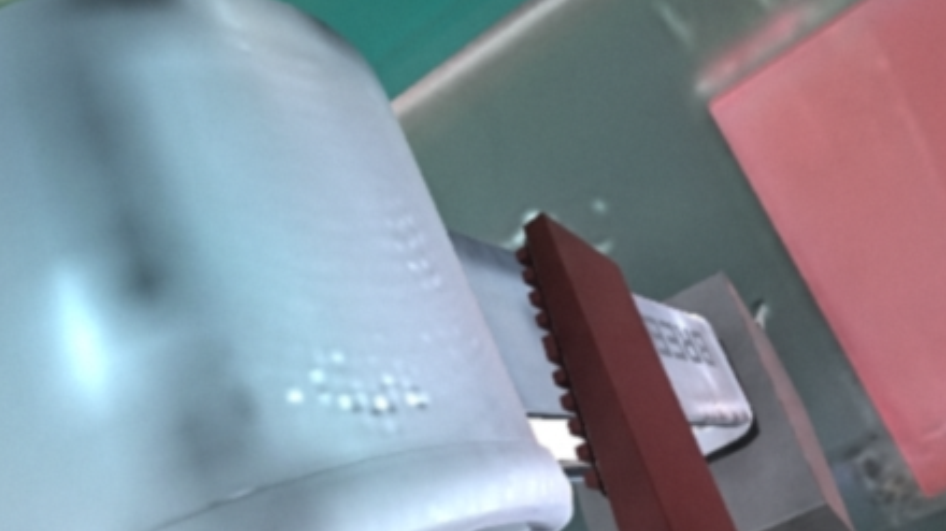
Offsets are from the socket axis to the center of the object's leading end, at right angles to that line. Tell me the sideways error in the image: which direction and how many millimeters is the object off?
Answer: Right, 2.1 mm
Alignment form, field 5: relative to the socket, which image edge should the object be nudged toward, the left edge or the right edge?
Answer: Left edge
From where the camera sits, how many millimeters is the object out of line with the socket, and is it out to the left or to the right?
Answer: 2.1 mm, to the right
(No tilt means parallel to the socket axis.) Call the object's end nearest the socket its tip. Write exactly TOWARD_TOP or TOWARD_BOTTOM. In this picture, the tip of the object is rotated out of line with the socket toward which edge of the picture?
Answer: TOWARD_TOP
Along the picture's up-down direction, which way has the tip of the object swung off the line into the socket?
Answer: Upward
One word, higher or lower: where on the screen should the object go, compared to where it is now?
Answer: higher
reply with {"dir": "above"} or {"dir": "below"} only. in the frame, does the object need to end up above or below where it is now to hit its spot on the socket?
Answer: {"dir": "above"}
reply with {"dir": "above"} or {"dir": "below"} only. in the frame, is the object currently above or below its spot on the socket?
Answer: {"dir": "below"}
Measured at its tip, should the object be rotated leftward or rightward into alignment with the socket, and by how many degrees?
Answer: Leftward, 4°
